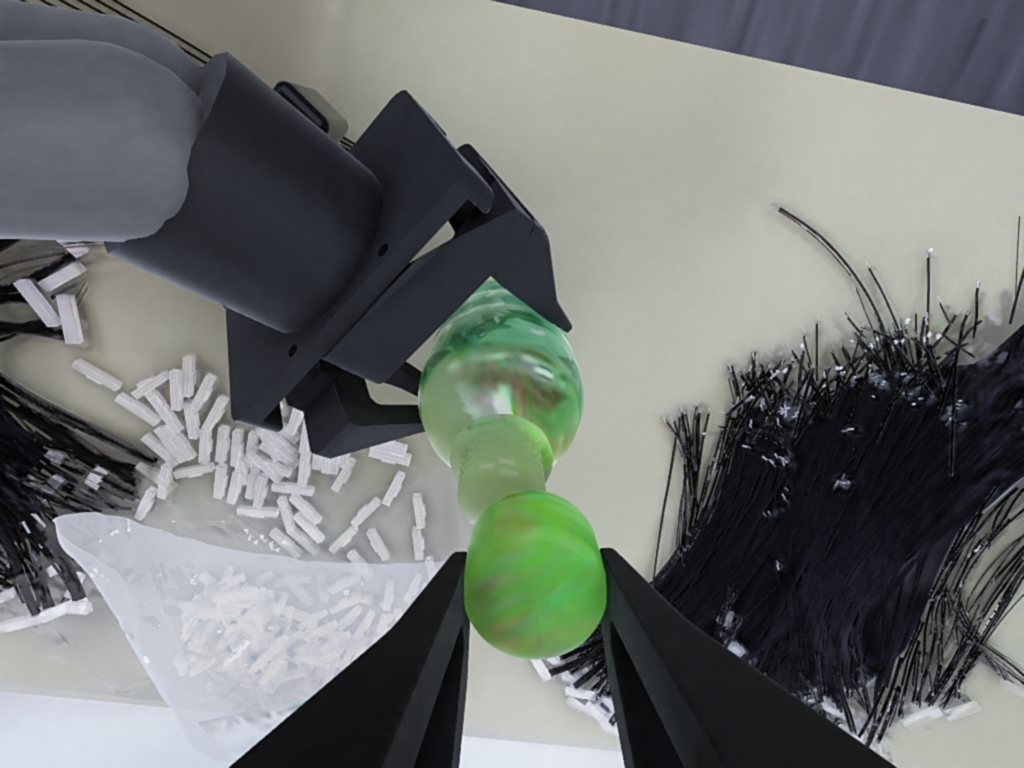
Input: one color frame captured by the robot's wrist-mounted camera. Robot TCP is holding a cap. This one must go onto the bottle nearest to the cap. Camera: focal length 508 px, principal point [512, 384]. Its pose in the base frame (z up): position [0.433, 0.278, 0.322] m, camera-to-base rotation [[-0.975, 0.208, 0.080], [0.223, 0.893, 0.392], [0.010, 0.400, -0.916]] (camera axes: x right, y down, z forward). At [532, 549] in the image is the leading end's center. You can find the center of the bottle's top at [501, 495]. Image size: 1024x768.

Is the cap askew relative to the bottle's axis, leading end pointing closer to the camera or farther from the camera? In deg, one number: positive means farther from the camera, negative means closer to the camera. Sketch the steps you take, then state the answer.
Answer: Leading end at [532, 549]
10 mm back along its center line: [533, 572]
If it were straight, that would be at [534, 581]
The difference has a component of 8.1 px closer to the camera
At about 3.52 px/mm, that's 8.1 / 3.52 = 2.3 mm
Its rear end leans asin(2.3 / 10) = 13° that way, so its leading end points farther from the camera
=> 13
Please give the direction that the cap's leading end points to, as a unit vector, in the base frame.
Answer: [0.04, 0.23, -0.97]
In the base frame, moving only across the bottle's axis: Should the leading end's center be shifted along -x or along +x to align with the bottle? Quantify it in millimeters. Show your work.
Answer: Move right ≈ -7.3 mm, along [-0.98, 0.20, 0.00]
Move farther from the camera ≈ -0.9 mm, along [0.20, 0.98, 0.00]
x: -7.3 × -0.98 + -0.9 × 0.2 = 7.0 mm
=> +x, 7.0 mm
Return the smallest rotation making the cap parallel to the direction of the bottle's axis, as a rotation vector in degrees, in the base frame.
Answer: [-13, 2, 0]
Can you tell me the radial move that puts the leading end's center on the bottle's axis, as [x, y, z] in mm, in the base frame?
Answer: [7.0, -2.3, 0.0]
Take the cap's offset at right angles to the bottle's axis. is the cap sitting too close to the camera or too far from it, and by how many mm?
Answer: too far from the camera, 0.9 mm
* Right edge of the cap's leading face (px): [595, 547]
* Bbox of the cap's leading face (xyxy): [468, 489, 595, 606]
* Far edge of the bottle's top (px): [503, 532]
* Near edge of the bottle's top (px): [500, 457]
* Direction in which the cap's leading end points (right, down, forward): [0.01, -0.18, 0.98]
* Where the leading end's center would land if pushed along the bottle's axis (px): [528, 497]
